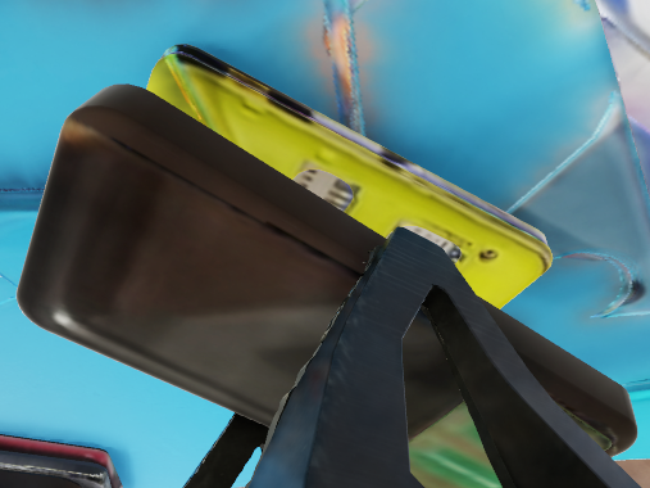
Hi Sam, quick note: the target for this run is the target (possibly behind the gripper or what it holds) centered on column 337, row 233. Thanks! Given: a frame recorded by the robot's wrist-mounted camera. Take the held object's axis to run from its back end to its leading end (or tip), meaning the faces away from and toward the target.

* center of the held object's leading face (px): (335, 335)
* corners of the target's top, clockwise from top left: (158, 49), (565, 256), (451, 350), (108, 209)
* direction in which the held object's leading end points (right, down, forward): [0.15, -0.69, 0.71]
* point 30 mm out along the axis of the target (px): (327, 313)
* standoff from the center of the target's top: 37 mm
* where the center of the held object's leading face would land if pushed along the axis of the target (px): (346, 232)
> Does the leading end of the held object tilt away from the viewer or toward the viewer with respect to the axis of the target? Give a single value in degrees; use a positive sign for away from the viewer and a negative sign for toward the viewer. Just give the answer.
+3.9
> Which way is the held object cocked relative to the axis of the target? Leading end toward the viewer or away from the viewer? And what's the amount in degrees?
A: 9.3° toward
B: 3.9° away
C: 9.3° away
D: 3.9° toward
B
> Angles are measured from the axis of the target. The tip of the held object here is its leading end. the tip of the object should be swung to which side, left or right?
left
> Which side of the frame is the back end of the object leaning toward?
Left
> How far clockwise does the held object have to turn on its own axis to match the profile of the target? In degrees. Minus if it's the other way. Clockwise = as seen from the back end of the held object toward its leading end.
-4.0
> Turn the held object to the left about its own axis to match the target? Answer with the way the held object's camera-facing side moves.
yes
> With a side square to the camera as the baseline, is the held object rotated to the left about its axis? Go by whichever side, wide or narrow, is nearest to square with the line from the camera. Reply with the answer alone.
no
